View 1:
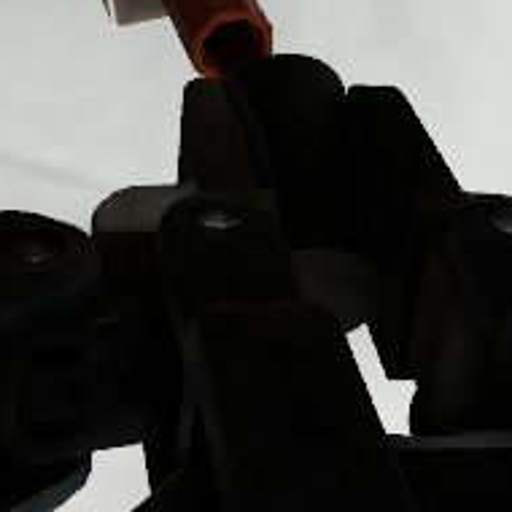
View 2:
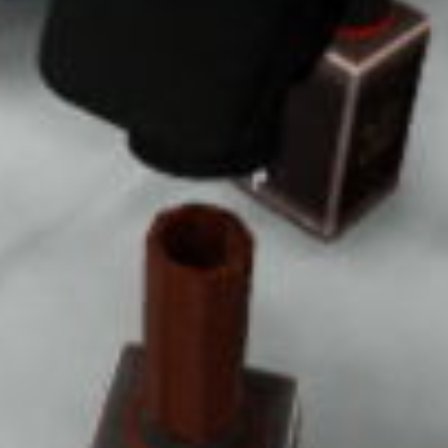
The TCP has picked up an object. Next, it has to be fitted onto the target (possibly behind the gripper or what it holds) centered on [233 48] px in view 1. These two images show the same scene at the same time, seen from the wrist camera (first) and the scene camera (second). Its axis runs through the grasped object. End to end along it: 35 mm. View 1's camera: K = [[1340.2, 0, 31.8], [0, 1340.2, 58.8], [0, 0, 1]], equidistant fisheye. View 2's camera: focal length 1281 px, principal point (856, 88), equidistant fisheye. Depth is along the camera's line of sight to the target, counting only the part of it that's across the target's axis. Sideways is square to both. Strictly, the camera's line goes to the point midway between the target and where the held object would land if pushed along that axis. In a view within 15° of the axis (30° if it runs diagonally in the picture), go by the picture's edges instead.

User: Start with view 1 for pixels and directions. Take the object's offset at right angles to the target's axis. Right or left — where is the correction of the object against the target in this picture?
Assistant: Left
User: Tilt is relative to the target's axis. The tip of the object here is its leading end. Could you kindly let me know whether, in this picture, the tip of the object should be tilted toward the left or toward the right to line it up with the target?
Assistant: The tip should be tilted toward the left.
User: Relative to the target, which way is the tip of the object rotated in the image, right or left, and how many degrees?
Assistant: Right, 12.6 degrees
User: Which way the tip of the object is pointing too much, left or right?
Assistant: It points too much to the right.
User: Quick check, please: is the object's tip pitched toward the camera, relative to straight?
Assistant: Yes
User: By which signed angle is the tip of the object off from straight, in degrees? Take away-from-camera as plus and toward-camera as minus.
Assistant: -2.2°
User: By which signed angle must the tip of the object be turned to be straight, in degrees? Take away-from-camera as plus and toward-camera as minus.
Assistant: +2.2°
